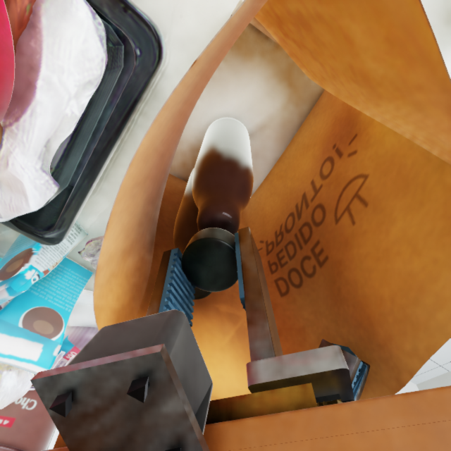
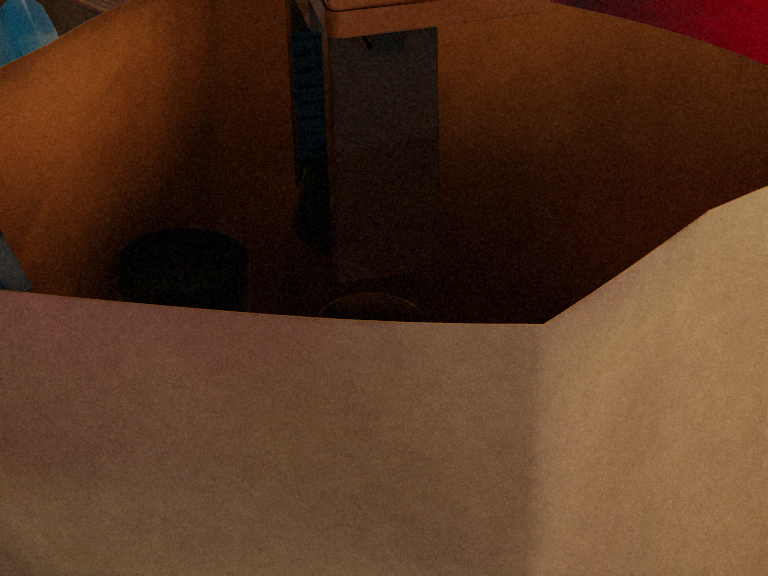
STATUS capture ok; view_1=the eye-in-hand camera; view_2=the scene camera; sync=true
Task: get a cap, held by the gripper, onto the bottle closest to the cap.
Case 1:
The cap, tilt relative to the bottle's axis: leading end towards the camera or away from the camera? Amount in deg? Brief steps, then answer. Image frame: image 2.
If it were straight, the cap would be seen about 64° from end-on
It's seen about 67° from end-on
Its rear end leans 67 - 64 = 3° away from the camera, so its leading end points towards the camera
Answer: 3° towards
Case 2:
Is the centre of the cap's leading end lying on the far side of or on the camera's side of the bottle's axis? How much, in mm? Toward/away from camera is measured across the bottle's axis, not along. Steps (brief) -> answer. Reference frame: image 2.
Image 2: leading end at (357, 239), bottle at (370, 310)
Image 1: leading end at (215, 253), bottle at (217, 230)
Let g be the gap along the axis, d the offset away from image 2's camera, and s the offset to the right in image 2
s ≈ -3.1 mm
In image 2 it looks 16.2 mm out along the axis: 0.88 g + 0.47 d = 16.2
In image 1 it looks -0.2 mm across the axis (right is positive): -0.98 d - 0.22 s = -0.2
Solving: g = 17.9 mm, d = 0.9 mm
Answer: 0.9 mm to the far side
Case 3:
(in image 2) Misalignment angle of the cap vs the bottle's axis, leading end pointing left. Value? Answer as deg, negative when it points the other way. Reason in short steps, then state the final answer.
Leading end at (357, 239)
10 mm back along its center line: (368, 200)
If it were straight, that would be at (357, 200)
The difference has a component of 10.7 px right
At about 4.4 px/mm, that's 10.7 / 4.4 = 2.4 mm
Its rear end leans asin(2.4 / 10) = 14° that way, so its leading end points left
Answer: 14
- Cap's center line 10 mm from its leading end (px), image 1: (212, 262)
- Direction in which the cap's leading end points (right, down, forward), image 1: [0.11, -0.36, 0.93]
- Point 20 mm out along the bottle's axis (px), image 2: (370, 232)
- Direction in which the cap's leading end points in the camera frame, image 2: [-0.25, 0.88, 0.40]
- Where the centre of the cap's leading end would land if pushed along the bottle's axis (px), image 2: (357, 308)
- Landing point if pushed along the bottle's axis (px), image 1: (216, 234)
